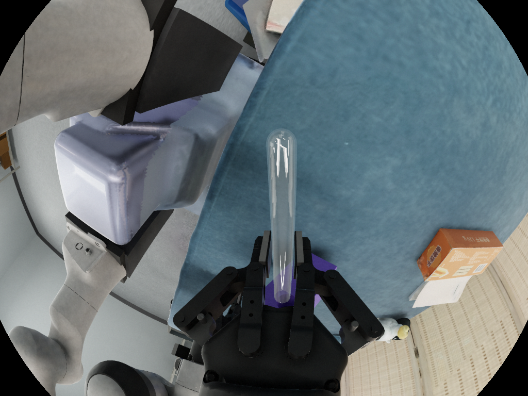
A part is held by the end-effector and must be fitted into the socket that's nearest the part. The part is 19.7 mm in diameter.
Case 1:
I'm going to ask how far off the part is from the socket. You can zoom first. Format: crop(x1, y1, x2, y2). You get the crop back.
crop(230, 240, 330, 340)
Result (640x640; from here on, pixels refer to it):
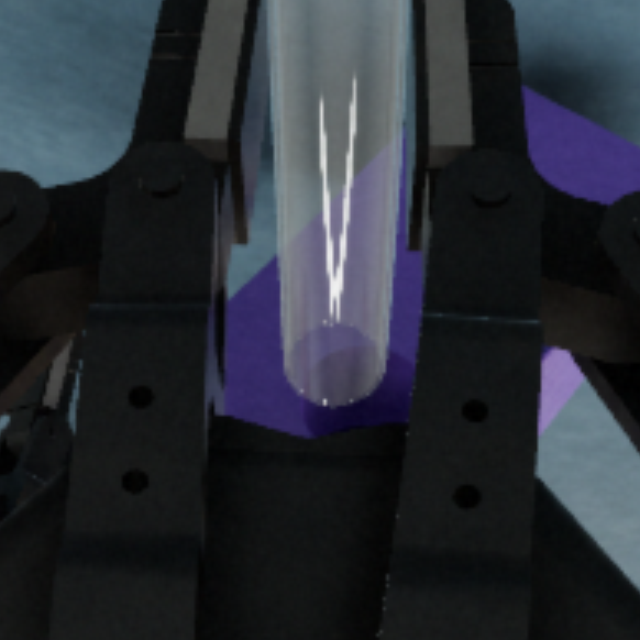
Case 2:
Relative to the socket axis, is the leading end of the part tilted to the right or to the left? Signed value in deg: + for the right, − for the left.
-1
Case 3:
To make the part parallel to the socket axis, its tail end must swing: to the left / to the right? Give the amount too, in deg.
Left, 1°
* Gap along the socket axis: 6 mm
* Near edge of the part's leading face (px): (333, 407)
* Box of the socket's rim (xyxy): [299, 346, 427, 455]
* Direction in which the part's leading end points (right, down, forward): [0.06, 0.84, 0.54]
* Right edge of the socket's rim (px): (427, 398)
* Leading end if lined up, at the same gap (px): (364, 385)
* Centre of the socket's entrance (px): (363, 399)
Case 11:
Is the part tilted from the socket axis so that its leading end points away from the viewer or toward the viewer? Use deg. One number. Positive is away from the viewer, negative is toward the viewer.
0
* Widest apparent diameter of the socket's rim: 128 px
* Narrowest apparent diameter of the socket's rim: 109 px
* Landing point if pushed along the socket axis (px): (334, 378)
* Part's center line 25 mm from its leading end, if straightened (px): (334, 298)
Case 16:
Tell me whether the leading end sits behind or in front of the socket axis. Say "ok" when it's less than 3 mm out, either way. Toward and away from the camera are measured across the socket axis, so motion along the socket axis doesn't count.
Behind
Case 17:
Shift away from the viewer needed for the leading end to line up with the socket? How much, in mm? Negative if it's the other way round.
-5
